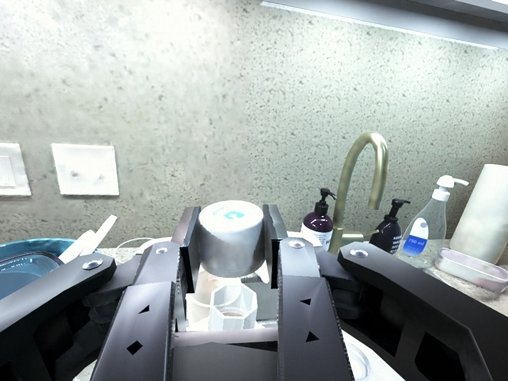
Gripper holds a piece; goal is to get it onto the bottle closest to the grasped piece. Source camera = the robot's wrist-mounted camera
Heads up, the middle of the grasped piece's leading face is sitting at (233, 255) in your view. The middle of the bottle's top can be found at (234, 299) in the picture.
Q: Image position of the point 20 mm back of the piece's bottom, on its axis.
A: (231, 219)
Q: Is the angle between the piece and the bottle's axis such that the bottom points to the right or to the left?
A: Right
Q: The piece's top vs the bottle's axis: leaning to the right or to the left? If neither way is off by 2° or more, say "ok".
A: Left
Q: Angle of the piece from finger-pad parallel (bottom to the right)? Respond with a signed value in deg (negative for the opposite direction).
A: 0
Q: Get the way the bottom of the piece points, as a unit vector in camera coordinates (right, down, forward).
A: [0.01, 0.92, 0.39]
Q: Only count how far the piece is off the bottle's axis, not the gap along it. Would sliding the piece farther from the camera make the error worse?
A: No
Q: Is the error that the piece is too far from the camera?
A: No
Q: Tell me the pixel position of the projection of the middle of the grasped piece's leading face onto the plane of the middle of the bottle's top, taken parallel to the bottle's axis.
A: (228, 305)
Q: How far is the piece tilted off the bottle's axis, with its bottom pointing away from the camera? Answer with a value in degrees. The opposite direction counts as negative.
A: 2
